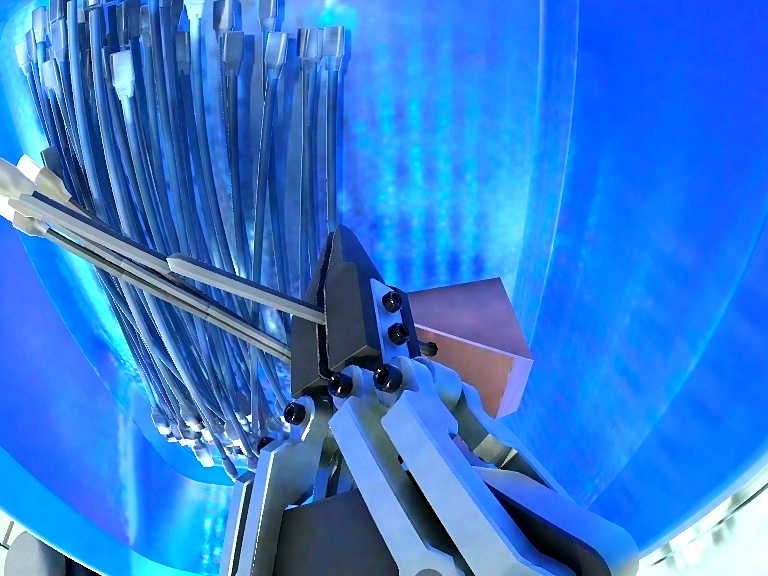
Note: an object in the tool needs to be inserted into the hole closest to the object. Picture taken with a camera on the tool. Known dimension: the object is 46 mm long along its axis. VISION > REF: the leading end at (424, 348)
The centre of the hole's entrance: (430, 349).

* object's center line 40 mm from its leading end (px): (336, 320)
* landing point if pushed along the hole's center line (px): (425, 348)
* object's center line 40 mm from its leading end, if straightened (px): (354, 338)

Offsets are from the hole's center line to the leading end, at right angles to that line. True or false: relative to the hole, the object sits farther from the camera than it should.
True

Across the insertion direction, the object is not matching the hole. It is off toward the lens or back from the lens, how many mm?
Back from the lens, 2.0 mm.

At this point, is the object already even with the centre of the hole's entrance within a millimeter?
yes
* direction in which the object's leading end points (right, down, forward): [0.66, 0.30, 0.69]

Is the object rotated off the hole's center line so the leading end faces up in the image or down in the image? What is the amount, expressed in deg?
down, 5.6°

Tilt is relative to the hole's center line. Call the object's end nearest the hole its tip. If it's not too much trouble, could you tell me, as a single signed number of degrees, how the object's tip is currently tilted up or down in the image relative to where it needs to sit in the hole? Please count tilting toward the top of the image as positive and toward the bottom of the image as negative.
-5.6°

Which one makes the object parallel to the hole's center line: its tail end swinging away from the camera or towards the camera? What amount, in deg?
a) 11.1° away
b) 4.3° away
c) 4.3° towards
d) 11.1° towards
d

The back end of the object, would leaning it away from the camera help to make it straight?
No
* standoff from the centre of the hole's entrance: 0.3 mm
